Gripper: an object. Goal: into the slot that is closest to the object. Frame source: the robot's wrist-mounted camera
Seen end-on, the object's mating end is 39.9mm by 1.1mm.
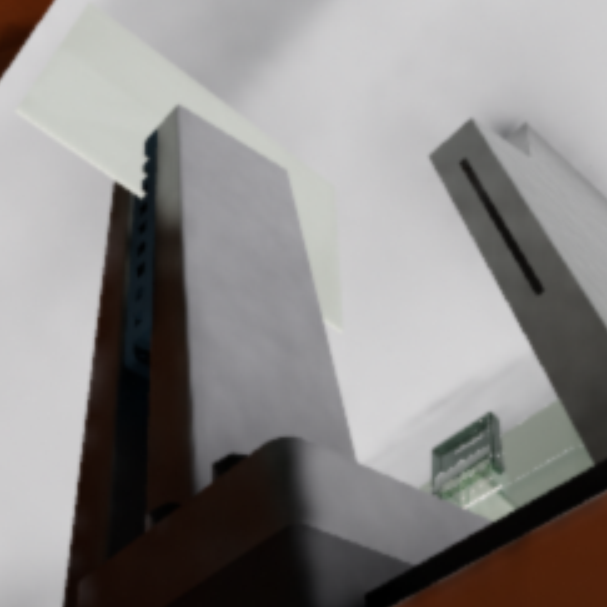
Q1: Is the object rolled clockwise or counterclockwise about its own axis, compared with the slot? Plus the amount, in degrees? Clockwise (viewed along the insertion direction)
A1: clockwise, 3°

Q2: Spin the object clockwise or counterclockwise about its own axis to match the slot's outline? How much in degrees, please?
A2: counterclockwise, 3°

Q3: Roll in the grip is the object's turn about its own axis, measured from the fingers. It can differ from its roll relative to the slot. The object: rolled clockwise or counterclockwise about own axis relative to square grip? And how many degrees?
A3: clockwise, 2°

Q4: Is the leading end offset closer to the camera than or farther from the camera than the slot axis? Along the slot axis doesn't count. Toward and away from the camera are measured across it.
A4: closer

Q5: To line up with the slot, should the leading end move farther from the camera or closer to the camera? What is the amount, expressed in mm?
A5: farther, 7.7 mm

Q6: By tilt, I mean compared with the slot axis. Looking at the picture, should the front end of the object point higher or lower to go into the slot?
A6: higher

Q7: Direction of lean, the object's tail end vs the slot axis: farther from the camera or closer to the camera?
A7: farther

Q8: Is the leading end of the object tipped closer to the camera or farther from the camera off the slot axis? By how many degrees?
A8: closer, 14°

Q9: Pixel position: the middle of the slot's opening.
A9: (497, 220)

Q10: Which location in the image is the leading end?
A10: (339, 253)

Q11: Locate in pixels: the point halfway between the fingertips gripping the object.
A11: (202, 177)

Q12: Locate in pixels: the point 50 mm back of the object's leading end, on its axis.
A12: (118, 92)

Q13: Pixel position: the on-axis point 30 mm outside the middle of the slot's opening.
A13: (405, 164)

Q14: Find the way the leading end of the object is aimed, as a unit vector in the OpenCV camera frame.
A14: [0.78, 0.58, 0.24]

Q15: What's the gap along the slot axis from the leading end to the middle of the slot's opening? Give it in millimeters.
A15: 40.2 mm

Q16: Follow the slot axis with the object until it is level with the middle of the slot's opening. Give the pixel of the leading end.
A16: (475, 320)
